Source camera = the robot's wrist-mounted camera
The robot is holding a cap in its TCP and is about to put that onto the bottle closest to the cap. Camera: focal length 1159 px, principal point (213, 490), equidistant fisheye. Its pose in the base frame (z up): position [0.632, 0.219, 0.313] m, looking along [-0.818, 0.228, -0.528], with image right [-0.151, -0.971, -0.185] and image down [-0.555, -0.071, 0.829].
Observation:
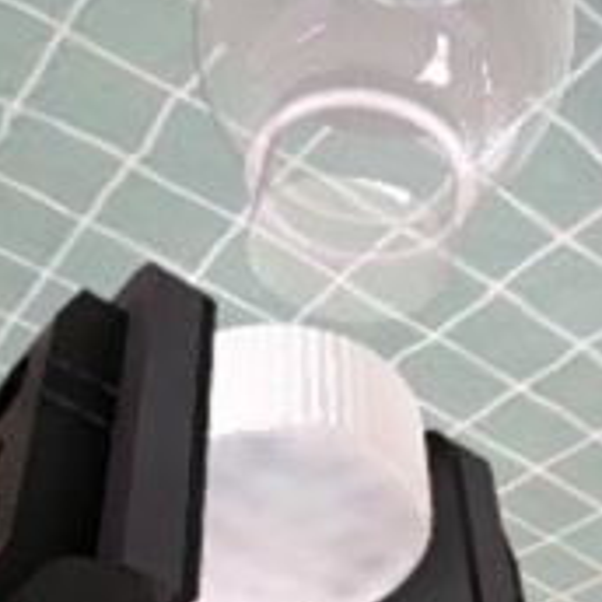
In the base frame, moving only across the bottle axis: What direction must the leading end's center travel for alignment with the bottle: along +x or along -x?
-x
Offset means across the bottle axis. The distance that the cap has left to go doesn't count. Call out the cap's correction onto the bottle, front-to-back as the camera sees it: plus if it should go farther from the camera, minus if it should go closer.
+7.2 mm
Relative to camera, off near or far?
Near
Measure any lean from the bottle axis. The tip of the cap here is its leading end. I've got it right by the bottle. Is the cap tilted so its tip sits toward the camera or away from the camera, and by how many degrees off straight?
Tip away from the camera, 11°
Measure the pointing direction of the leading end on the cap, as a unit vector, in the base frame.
[-0.15, 0.18, -0.97]
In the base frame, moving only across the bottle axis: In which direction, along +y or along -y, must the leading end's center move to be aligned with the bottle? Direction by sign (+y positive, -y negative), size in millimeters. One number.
-3.3
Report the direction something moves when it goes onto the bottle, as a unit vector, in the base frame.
[0.00, 0.00, -1.00]
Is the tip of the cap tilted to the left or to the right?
The tip is tilted to the left.
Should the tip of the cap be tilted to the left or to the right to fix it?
The tip should be tilted to the right.
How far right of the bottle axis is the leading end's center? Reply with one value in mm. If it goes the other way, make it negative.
-4.8
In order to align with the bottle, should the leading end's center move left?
no
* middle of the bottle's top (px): (348, 254)
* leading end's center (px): (272, 437)
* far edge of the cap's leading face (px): (260, 534)
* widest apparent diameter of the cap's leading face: 298 px
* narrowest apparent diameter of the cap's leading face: 212 px
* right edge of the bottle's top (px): (451, 273)
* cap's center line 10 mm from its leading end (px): (273, 511)
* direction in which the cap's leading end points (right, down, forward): [0.03, -0.74, 0.68]
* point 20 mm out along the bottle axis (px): (329, 377)
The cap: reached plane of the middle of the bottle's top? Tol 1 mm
no
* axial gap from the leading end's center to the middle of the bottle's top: 34.7 mm
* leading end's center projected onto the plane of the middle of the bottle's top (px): (317, 206)
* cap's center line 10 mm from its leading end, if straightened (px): (256, 520)
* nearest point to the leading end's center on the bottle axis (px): (311, 484)
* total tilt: 13°
